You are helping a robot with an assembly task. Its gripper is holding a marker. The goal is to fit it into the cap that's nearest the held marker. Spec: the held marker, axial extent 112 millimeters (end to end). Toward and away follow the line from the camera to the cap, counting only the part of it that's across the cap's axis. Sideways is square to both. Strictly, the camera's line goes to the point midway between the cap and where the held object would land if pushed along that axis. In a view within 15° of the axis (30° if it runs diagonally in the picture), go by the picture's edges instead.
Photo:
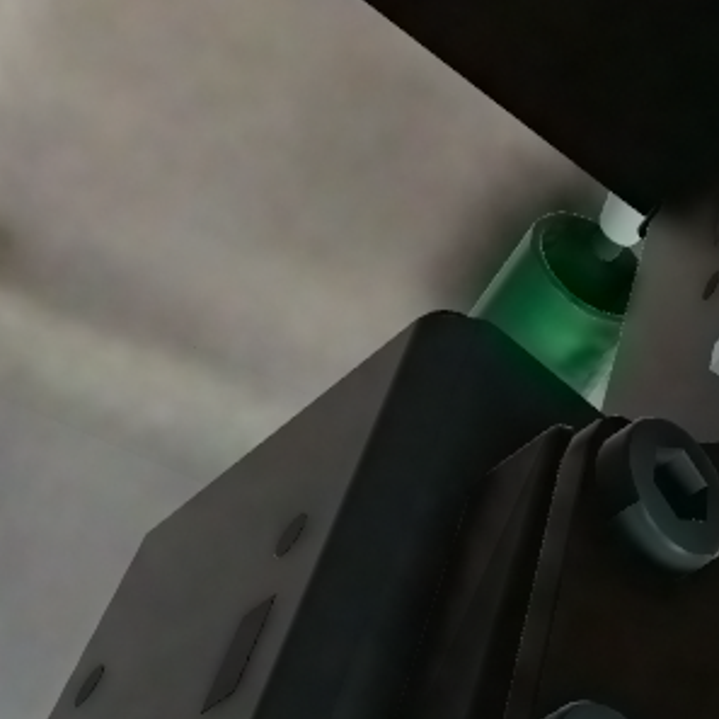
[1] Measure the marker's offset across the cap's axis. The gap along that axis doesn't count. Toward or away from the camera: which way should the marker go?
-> Toward the camera
